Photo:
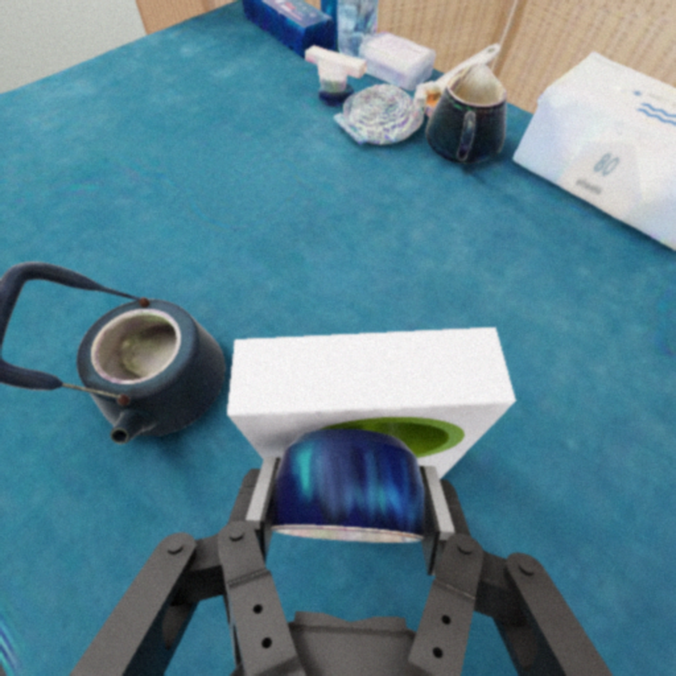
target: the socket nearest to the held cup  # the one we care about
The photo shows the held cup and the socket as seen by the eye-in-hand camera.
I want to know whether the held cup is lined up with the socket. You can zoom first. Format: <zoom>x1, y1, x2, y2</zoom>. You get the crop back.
<zoom>100, 276, 500, 676</zoom>
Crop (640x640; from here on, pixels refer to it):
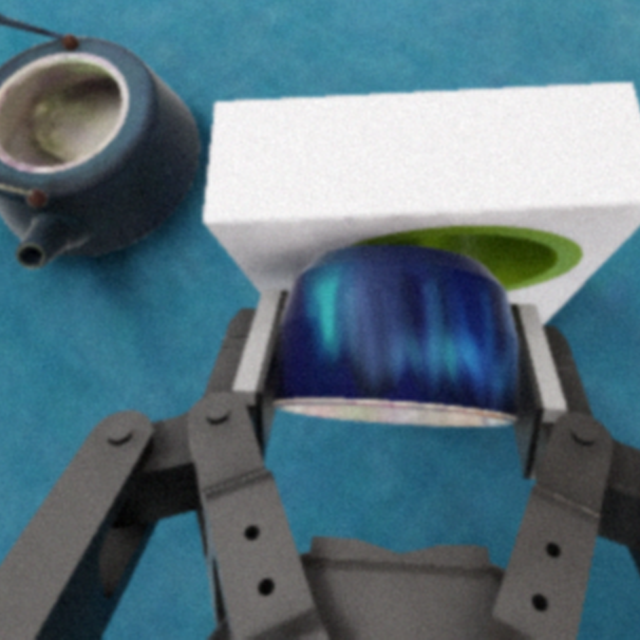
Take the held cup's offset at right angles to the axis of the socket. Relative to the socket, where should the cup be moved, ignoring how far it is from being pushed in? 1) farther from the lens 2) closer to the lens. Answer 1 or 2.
1
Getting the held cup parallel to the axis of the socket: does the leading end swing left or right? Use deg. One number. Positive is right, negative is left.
-6
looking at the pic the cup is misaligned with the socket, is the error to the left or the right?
to the left
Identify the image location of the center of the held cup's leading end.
(400, 269)
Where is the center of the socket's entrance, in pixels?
(448, 268)
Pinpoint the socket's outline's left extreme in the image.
(341, 275)
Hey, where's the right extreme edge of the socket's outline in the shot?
(556, 262)
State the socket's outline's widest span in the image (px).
218 px
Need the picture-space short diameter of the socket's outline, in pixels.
59 px
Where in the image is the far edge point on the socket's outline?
(447, 294)
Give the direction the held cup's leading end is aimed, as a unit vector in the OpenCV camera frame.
[0.06, -0.87, 0.50]
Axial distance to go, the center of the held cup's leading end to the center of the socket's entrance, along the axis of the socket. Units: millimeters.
3.4 mm
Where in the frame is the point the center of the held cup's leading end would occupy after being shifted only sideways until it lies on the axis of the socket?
(449, 280)
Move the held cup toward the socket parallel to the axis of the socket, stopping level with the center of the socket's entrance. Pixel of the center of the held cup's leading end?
(399, 257)
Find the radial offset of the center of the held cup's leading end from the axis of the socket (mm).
20.3 mm
